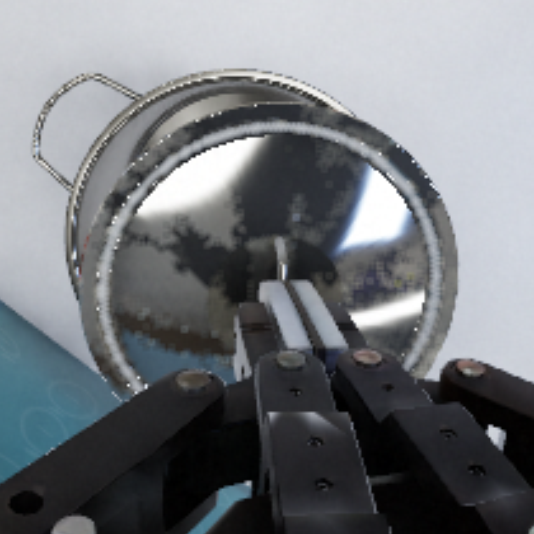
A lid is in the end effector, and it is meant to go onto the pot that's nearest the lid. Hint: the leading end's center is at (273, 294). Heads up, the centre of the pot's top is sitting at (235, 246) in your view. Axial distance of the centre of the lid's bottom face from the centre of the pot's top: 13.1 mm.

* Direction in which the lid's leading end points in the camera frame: [0.06, -0.33, 0.94]
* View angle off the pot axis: 12 degrees
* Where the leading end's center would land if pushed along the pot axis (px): (272, 281)
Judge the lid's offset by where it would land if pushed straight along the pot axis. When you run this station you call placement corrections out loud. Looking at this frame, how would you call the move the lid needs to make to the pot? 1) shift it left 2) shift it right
1
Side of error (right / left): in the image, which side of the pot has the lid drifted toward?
Right
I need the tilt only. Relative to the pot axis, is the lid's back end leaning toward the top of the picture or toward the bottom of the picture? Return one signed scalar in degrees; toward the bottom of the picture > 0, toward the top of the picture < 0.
5
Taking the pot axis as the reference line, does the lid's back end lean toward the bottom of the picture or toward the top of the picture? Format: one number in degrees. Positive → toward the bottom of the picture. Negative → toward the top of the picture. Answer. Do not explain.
5
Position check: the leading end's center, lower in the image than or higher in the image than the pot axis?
Lower
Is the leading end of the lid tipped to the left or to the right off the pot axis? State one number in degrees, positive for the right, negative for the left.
-6
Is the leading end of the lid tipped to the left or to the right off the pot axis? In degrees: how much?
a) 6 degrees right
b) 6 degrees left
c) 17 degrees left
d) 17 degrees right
b
